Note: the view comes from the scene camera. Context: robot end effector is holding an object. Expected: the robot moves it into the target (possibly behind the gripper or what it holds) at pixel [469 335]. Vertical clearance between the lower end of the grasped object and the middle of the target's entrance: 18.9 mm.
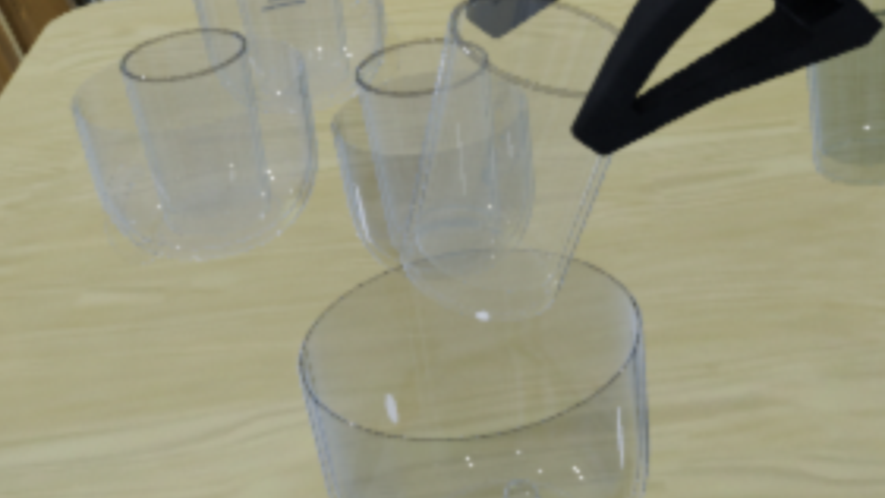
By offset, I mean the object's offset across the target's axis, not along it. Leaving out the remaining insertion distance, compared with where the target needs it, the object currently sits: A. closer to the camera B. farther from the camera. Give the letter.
B
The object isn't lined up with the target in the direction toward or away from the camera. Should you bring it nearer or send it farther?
Nearer
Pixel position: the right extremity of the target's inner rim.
[634, 311]
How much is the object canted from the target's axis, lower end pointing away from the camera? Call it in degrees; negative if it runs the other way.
6.7
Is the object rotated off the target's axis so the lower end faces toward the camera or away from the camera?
away
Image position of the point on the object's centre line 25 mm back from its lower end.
[500, 203]
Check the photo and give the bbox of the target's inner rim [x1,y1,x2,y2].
[304, 251, 636, 437]
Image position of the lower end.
[478, 273]
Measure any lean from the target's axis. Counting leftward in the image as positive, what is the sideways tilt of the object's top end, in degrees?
-20.3°
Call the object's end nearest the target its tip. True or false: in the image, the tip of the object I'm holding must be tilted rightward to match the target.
True
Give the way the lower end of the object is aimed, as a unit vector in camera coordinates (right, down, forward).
[-0.25, 0.82, 0.52]
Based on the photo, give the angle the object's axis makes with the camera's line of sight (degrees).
55.6
